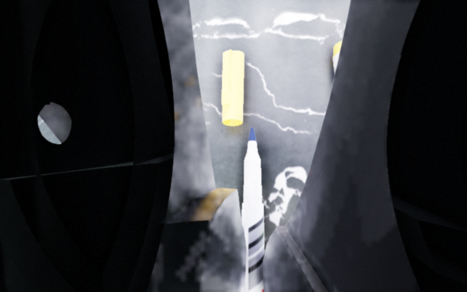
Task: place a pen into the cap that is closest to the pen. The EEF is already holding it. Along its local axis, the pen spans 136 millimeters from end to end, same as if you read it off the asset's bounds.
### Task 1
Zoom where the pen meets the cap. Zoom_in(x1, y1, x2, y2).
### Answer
zoom_in(220, 80, 320, 180)
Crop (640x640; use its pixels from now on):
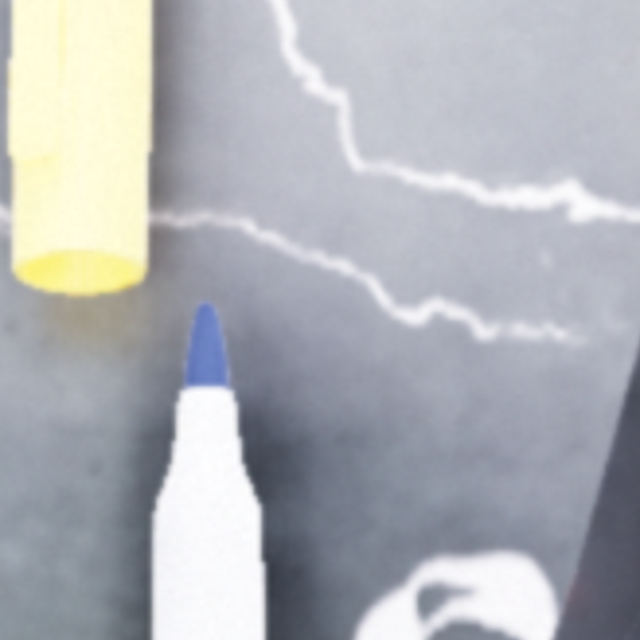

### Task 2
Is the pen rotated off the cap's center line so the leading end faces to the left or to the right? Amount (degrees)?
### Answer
Left, 0.1 deg

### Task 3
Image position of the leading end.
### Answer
[206, 302]

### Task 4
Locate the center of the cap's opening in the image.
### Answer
[79, 273]

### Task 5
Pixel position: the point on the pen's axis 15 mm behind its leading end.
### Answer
[207, 488]

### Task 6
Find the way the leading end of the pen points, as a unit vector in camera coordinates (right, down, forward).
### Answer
[0.02, -0.97, 0.24]

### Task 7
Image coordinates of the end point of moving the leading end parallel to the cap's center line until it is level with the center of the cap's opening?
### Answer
[206, 263]
